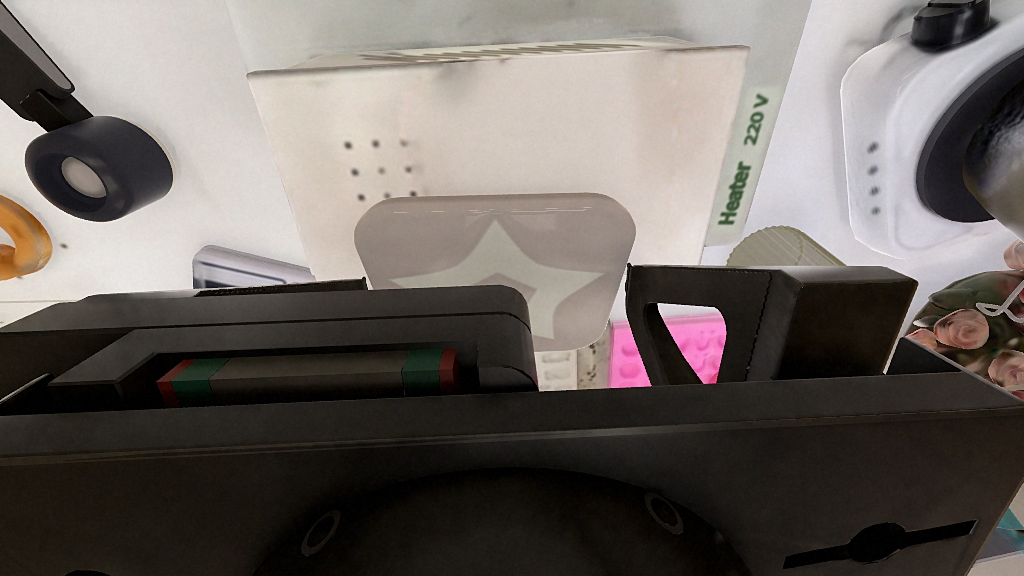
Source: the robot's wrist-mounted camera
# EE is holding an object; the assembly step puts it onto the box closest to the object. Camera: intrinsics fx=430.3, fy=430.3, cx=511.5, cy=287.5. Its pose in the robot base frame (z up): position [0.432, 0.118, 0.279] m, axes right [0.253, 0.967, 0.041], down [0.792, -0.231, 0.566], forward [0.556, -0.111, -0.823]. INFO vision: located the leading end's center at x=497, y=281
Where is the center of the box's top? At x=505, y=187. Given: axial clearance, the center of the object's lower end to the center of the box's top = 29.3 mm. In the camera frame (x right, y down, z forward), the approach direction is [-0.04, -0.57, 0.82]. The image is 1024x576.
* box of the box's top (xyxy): [240, 45, 755, 293]
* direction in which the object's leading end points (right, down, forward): [-0.04, -0.80, 0.60]
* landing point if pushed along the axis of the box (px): x=496, y=238

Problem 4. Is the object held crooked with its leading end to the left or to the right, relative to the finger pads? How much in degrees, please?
Unclear from this view: probably between 30° left and 33° right. I'd look again from closer, or from another side.

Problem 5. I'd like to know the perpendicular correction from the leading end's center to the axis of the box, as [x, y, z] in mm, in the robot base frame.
[-19.0, 8.7, 0.0]

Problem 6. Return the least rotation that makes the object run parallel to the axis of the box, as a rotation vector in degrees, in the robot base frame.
[-5, -18, 0]

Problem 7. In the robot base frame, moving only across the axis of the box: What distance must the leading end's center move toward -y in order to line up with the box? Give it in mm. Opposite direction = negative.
-8.7

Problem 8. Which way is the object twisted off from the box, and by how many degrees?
Clockwise, 2°

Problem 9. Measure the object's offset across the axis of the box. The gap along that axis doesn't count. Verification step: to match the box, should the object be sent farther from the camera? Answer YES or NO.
NO

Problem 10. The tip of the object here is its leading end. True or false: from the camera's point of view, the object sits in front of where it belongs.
False

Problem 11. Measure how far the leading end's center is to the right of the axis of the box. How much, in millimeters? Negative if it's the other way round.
-4.2

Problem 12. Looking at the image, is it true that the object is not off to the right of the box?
Yes

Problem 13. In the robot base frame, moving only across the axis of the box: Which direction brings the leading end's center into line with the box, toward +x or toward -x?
-x

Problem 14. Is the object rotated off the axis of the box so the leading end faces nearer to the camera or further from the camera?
nearer

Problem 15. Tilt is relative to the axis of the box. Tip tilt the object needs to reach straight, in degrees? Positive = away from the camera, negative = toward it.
+18°
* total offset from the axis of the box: 20.9 mm
